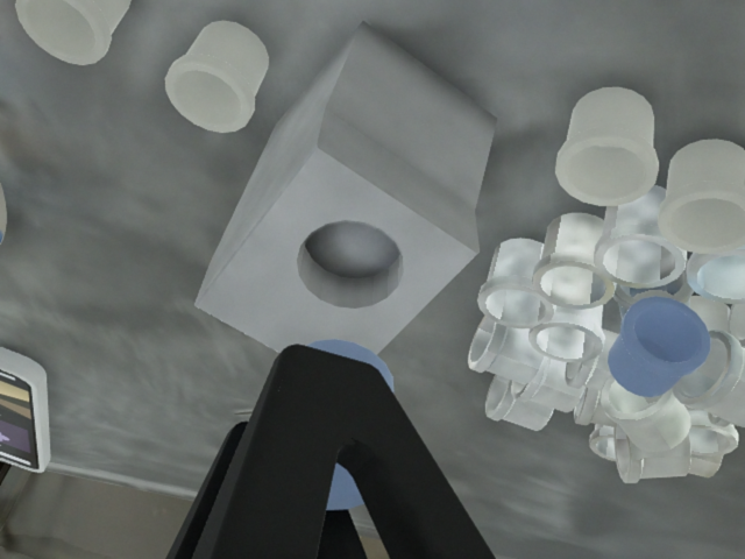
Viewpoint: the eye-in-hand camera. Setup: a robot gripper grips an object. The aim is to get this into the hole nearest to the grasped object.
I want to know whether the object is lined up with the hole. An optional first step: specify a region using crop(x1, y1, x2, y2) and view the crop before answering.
crop(120, 140, 510, 530)
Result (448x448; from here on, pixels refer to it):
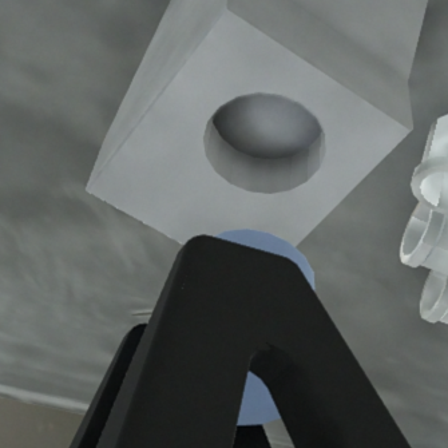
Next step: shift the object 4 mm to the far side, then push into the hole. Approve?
No. Tilt the object's tail end 6° right, pivoting on its leading end. Then make that move, and push it straight in.
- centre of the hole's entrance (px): [264, 145]
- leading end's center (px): [253, 275]
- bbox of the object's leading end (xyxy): [193, 226, 315, 321]
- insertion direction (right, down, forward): [0.04, -0.59, 0.81]
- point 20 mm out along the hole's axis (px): [255, 221]
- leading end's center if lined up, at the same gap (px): [246, 294]
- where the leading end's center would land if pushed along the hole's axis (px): [270, 128]
